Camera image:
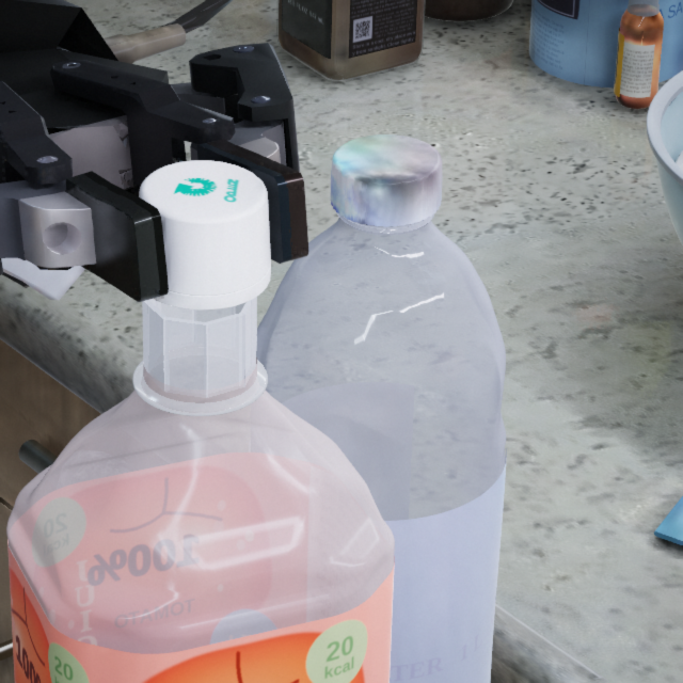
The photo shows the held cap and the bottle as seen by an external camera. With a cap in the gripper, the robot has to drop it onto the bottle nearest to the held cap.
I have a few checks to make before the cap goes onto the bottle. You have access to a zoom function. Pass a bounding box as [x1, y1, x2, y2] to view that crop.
[100, 170, 330, 400]
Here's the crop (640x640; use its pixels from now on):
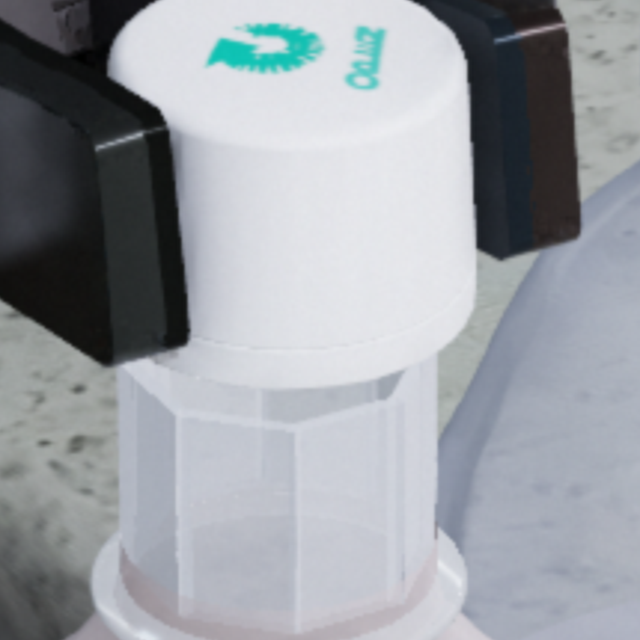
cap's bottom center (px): (282, 291)
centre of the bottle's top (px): (277, 353)
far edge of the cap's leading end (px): (282, 195)
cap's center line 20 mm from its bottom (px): (287, 85)
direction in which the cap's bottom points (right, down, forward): [-0.05, 0.85, 0.53]
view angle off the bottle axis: 61°
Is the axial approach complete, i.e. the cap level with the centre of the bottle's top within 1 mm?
no
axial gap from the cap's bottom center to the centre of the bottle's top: 7 mm
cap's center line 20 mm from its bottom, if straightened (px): (281, 81)
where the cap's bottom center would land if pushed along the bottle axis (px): (283, 363)
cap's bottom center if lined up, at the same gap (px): (276, 281)
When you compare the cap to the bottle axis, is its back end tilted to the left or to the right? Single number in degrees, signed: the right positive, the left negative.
+1
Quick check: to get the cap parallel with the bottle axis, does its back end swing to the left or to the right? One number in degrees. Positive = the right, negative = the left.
-1
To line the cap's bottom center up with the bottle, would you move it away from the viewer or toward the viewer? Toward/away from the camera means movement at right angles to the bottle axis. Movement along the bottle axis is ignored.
away
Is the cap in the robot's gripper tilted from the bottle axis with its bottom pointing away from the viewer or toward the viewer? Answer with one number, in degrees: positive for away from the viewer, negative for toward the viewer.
+2
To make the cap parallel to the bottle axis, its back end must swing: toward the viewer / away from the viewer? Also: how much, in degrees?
away, 2°
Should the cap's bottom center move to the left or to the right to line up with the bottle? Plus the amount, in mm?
left, 1 mm
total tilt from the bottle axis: 2°
